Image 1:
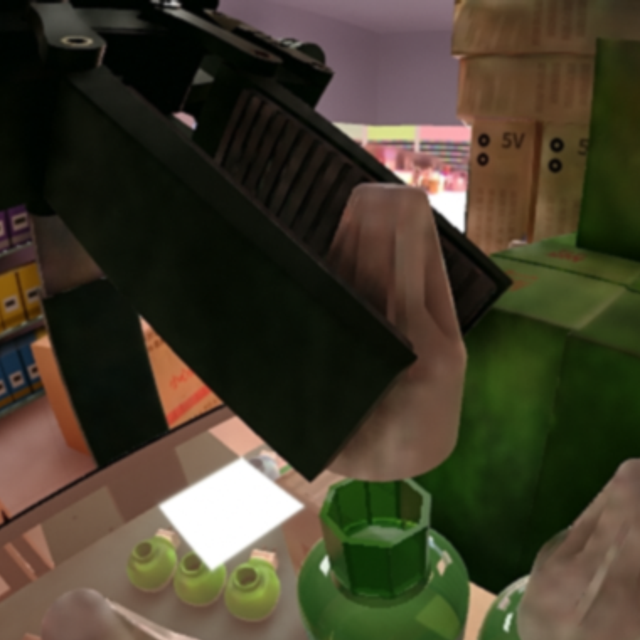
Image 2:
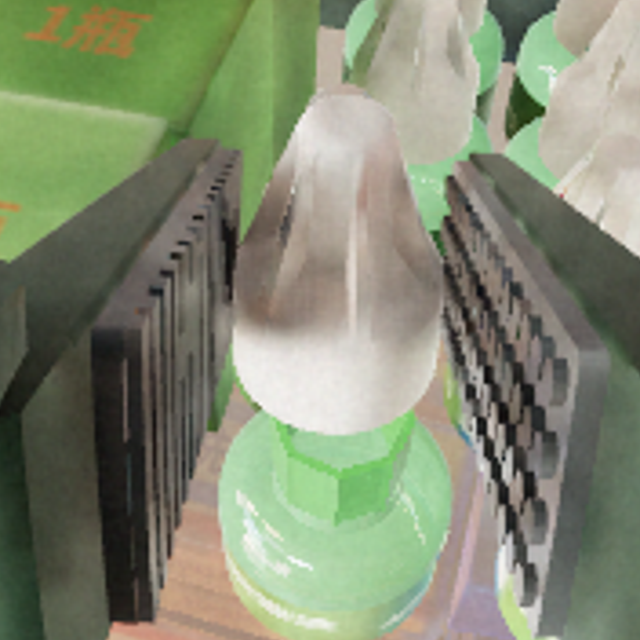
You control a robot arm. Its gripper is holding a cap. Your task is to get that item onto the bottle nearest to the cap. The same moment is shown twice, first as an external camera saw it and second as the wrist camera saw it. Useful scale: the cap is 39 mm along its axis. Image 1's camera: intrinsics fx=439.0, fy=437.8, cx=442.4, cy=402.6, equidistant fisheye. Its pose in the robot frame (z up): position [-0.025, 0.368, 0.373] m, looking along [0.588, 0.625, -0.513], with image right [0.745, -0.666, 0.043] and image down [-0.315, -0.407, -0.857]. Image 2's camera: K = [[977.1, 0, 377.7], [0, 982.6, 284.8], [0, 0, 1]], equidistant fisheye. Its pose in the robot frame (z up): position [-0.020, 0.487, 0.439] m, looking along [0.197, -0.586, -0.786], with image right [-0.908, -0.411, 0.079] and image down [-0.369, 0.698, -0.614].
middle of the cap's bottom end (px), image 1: [377, 428]
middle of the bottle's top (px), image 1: [375, 505]
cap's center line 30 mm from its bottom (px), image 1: [385, 250]
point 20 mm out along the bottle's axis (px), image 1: [369, 416]
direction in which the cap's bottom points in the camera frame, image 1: [-0.11, 0.84, 0.53]
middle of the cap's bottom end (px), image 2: [335, 349]
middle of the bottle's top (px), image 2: [343, 413]
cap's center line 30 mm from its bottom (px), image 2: [345, 182]
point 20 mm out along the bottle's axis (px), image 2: [351, 336]
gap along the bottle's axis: 16.5 mm
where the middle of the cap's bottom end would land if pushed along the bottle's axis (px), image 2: [330, 412]
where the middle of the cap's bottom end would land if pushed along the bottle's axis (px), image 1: [381, 499]
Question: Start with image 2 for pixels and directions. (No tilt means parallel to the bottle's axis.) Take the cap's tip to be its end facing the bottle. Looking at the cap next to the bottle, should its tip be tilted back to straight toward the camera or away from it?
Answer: Its tip should be tilted back away from the camera.
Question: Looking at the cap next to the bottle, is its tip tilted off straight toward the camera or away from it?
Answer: Its tip is tilted off toward the camera.
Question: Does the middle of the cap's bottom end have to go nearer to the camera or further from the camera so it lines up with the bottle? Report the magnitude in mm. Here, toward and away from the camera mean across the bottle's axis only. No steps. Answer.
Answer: 0.0 mm
